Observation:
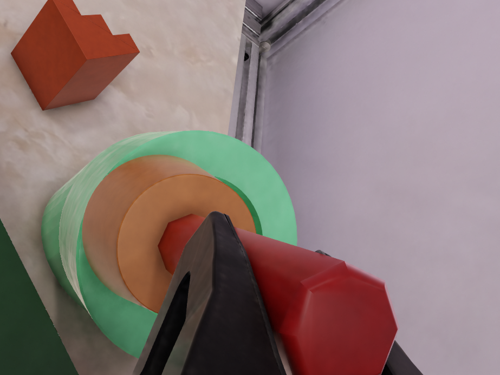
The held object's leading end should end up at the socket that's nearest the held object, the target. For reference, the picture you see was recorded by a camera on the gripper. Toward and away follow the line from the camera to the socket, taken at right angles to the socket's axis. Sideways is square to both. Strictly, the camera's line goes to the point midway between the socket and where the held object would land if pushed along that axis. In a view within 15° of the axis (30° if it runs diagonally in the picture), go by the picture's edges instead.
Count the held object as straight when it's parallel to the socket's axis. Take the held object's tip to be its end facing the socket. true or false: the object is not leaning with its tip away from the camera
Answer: false
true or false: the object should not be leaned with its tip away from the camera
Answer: true
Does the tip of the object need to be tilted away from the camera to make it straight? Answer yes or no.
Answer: no
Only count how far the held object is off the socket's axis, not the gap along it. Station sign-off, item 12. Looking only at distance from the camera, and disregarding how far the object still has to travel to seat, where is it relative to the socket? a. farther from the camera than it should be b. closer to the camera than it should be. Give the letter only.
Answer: b
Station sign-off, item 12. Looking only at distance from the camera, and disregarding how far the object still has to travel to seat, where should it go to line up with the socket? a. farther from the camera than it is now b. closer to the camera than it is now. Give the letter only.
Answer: a
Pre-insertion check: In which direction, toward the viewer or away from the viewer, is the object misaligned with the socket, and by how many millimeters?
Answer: Toward the viewer, 22.3 mm
